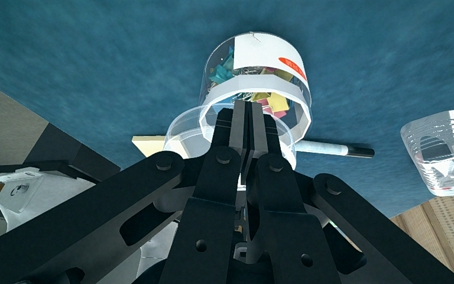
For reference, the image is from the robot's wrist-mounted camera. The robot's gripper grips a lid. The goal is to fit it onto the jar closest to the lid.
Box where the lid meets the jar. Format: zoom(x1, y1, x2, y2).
zoom(110, 0, 380, 270)
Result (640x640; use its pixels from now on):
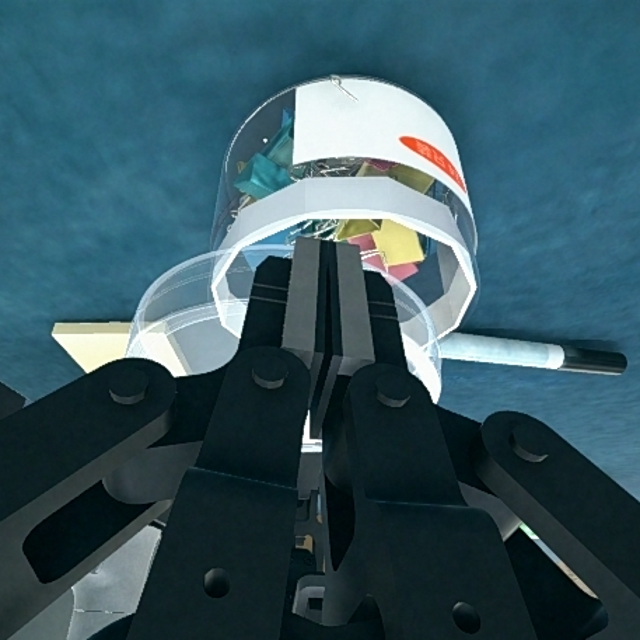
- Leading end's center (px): [284, 348]
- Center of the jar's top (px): [338, 307]
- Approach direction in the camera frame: [0.05, -0.85, 0.53]
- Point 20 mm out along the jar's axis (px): [340, 355]
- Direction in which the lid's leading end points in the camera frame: [0.08, -0.83, 0.56]
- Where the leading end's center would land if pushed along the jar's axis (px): [285, 308]
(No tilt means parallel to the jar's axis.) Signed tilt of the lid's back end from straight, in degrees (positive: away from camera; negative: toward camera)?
-2°
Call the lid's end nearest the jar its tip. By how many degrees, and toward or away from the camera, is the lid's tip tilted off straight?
2 degrees, away from the camera.
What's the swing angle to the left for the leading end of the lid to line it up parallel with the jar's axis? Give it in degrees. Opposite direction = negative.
2
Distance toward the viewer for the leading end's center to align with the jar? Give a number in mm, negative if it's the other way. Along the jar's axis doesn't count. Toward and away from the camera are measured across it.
0.8
